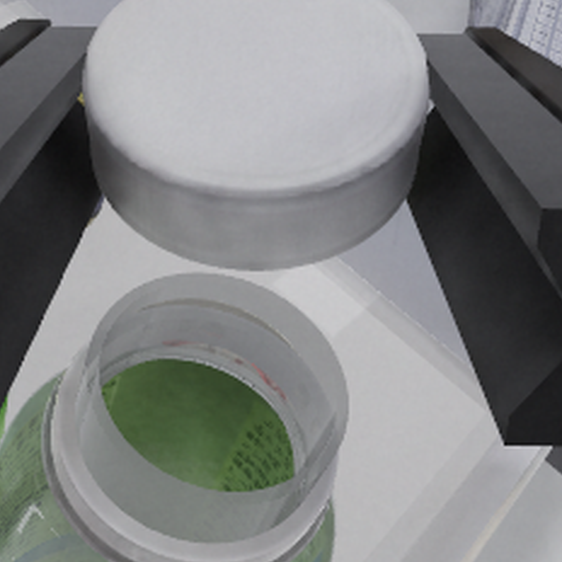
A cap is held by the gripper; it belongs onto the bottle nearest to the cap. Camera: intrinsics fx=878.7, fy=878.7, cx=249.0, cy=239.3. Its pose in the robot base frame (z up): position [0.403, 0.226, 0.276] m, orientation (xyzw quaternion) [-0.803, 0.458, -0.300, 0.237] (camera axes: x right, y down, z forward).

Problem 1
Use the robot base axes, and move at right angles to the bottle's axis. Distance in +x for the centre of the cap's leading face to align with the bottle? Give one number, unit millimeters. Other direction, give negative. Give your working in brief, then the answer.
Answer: Move right ≈ 7.4 mm, along [0.16, -0.99, 0.00]
Move away from the camera ≈ -18.8 mm, along [0.99, 0.16, 0.00]
x: 7.4 × 0.16 + -18.8 × 0.99 = -17.4 mm
=> -17.4

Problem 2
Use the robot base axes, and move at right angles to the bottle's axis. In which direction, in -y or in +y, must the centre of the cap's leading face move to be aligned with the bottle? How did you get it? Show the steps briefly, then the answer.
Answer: Move right ≈ 7.4 mm, along [0.16, -0.99, 0.00]
Move away from the camera ≈ -18.8 mm, along [0.99, 0.16, 0.00]
y: 7.4 × -0.99 + -18.8 × 0.16 = -10.3 mm
=> -y

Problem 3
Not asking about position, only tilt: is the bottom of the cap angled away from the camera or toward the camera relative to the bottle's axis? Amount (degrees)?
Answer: 10° away

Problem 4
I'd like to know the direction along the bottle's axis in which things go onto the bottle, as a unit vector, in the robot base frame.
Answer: [0.00, 0.00, -1.00]

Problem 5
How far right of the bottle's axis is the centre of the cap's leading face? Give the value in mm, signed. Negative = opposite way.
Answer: -7.4

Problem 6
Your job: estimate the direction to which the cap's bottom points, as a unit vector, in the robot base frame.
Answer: [0.20, -0.18, -0.96]

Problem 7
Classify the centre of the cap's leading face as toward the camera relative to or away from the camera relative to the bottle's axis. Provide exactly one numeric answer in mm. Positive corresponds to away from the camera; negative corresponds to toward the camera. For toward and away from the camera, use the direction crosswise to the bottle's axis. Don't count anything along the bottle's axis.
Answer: 18.8

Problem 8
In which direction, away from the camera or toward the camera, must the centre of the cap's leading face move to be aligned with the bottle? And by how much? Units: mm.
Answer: 18.8 mm toward

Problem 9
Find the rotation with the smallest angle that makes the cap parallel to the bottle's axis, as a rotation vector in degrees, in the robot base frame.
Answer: [11, 12, 0]

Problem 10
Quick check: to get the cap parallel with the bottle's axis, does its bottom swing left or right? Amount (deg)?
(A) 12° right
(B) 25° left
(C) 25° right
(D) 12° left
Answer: D
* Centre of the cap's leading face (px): [254, 138]
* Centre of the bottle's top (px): [221, 377]
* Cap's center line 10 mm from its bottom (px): [256, 79]
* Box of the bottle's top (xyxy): [86, 272, 346, 504]
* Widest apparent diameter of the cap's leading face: 326 px
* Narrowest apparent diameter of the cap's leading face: 240 px
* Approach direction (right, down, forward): [-0.26, 0.66, 0.71]
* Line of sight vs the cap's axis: 43°
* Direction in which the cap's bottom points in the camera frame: [-0.01, 0.60, 0.80]
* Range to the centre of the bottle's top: 11.4 cm
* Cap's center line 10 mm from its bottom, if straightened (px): [277, 75]
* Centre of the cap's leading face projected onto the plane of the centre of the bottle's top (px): [211, 257]
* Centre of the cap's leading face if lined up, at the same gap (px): [273, 262]
